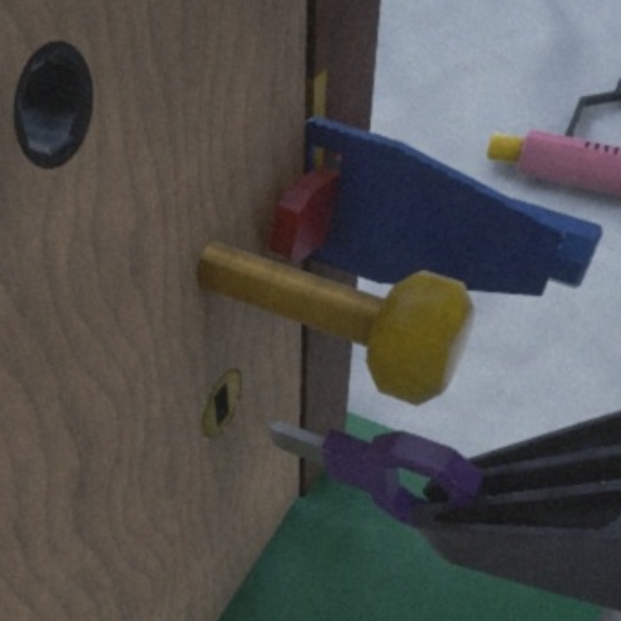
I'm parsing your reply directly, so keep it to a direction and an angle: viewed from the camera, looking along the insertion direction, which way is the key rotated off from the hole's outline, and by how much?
counterclockwise 15°
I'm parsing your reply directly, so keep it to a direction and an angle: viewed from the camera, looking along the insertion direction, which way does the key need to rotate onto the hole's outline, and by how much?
clockwise 15°
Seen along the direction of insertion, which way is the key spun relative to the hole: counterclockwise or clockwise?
It's spun counterclockwise.
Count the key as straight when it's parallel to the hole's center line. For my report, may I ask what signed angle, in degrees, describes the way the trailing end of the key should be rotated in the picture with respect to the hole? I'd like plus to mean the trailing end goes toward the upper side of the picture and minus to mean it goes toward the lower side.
-3°
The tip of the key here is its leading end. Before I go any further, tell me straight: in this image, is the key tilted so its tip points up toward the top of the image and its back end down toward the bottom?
No
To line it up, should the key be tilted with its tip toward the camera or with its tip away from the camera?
Tilt it 3° with its tip toward the camera.
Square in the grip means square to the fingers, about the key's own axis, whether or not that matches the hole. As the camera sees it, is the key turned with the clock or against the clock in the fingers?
against
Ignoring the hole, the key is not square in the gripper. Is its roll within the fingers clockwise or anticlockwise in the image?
Anticlockwise
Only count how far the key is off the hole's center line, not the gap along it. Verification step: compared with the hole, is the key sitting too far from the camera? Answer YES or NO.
NO
